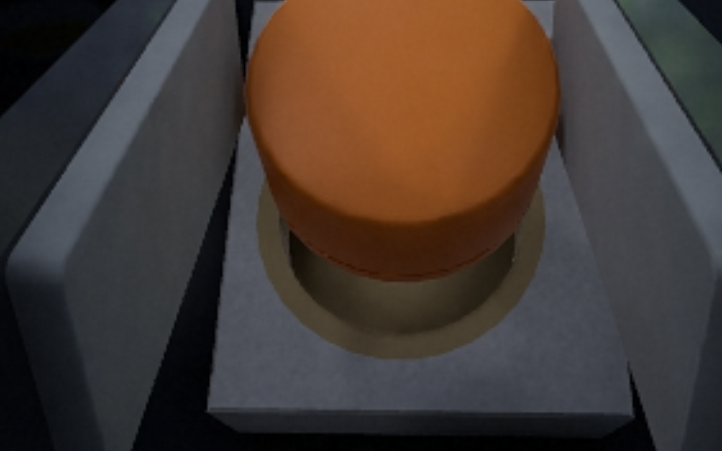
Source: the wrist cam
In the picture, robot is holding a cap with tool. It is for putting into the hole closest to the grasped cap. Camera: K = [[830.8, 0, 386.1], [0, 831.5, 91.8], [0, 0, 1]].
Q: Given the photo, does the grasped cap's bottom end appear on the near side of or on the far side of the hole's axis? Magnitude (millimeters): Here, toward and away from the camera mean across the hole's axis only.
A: near side, 3.9 mm
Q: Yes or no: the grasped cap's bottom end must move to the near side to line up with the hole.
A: no
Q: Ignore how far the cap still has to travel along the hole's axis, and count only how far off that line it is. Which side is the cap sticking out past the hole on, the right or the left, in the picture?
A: right
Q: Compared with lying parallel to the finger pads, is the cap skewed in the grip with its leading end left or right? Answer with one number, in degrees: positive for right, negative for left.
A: -0.3
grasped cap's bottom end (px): (402, 148)
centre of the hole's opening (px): (400, 211)
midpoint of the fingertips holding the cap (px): (394, 39)
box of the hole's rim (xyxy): [278, 103, 521, 334]
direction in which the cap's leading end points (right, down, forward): [0.02, 0.48, 0.87]
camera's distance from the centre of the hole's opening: 12.9 cm
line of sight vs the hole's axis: 20.3 degrees
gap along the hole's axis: 31.4 mm
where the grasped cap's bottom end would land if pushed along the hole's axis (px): (406, 235)
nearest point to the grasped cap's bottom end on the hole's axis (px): (394, 120)
